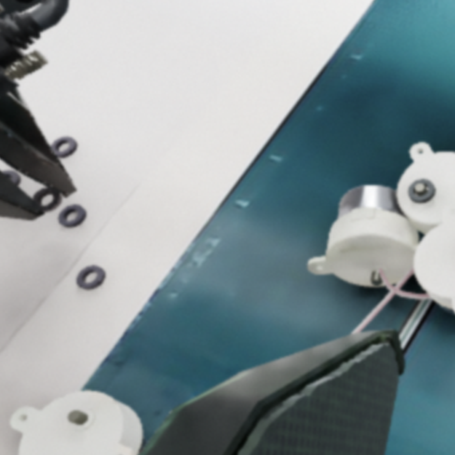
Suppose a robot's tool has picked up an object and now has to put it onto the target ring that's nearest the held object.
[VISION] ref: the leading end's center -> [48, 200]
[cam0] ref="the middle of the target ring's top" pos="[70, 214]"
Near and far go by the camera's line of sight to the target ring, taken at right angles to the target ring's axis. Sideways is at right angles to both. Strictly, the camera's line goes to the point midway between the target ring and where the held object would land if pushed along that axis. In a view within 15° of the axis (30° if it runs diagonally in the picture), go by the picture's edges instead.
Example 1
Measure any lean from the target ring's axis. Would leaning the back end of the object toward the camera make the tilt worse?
Yes
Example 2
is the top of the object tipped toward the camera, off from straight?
yes
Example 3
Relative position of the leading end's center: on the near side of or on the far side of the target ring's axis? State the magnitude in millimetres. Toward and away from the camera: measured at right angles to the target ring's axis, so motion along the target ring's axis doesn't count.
0 mm
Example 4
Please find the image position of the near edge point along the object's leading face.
[58, 207]
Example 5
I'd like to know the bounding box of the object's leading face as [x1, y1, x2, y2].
[35, 189, 62, 212]
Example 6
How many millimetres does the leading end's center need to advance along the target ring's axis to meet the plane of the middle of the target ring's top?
12 mm
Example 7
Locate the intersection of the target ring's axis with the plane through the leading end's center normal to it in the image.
[50, 200]
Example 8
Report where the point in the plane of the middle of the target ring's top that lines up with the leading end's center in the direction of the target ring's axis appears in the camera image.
[69, 215]
